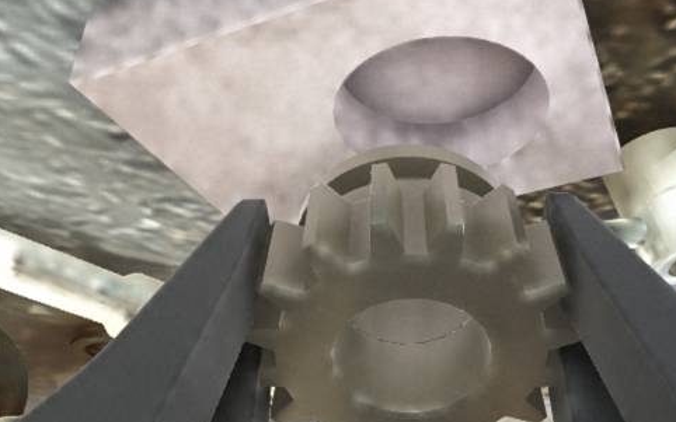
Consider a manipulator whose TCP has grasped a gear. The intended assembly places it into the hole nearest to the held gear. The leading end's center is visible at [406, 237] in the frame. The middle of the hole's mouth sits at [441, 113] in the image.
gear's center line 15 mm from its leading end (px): [409, 314]
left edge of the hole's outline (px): [333, 120]
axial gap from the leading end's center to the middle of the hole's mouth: 16 mm
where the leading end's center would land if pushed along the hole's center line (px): [402, 143]
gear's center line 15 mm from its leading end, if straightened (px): [411, 341]

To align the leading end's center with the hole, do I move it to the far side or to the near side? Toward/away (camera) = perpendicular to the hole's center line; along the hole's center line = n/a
near side

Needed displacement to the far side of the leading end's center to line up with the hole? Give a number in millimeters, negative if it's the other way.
-6

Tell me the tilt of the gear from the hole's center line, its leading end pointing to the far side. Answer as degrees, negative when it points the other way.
22

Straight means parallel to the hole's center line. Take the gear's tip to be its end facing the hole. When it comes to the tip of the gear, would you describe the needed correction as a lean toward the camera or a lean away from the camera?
Toward

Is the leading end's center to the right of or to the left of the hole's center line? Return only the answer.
left

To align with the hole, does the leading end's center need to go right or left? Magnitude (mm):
6 mm right
